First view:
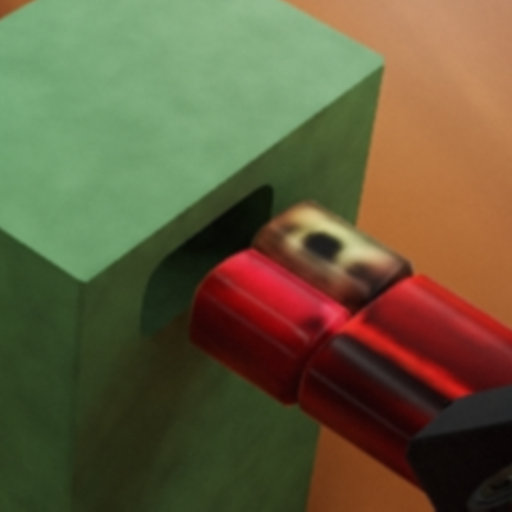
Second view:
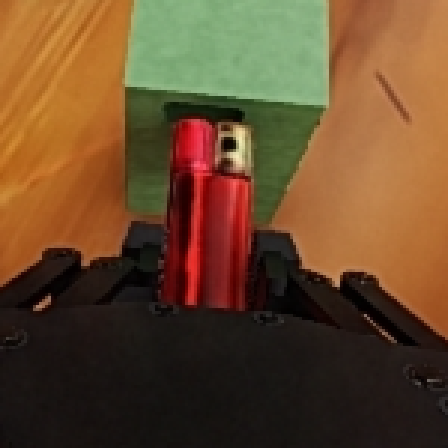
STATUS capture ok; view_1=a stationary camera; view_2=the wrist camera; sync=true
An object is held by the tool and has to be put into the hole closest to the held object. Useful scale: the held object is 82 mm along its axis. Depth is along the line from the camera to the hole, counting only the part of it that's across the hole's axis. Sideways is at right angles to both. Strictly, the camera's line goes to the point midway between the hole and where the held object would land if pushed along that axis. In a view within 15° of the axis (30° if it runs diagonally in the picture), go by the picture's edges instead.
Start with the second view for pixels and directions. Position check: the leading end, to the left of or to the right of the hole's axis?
right

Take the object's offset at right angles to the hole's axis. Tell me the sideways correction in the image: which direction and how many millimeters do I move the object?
Left, 3.4 mm

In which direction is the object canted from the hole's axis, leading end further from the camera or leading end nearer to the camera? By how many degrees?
0°

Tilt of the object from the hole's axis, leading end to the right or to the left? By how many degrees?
right, 1°

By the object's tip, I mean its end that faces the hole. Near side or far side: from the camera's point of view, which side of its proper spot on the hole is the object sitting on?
Far side

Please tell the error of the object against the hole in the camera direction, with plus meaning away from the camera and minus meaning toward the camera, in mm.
+1.8 mm
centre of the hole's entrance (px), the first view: [208, 258]
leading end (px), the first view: [243, 262]
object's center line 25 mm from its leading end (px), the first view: [425, 378]
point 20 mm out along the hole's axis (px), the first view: [354, 350]
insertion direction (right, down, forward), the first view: [-0.82, -0.43, 0.38]
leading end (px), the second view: [214, 127]
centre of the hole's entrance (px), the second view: [202, 115]
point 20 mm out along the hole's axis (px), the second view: [197, 184]
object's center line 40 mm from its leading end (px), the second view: [204, 270]
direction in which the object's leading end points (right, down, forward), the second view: [0.07, -0.91, 0.41]
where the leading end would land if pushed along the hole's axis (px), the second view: [215, 120]
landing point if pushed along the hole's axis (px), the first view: [228, 252]

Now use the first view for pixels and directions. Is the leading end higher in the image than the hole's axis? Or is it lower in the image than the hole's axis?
higher

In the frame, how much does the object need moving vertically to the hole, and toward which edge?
1.6 mm, toward the bottom edge
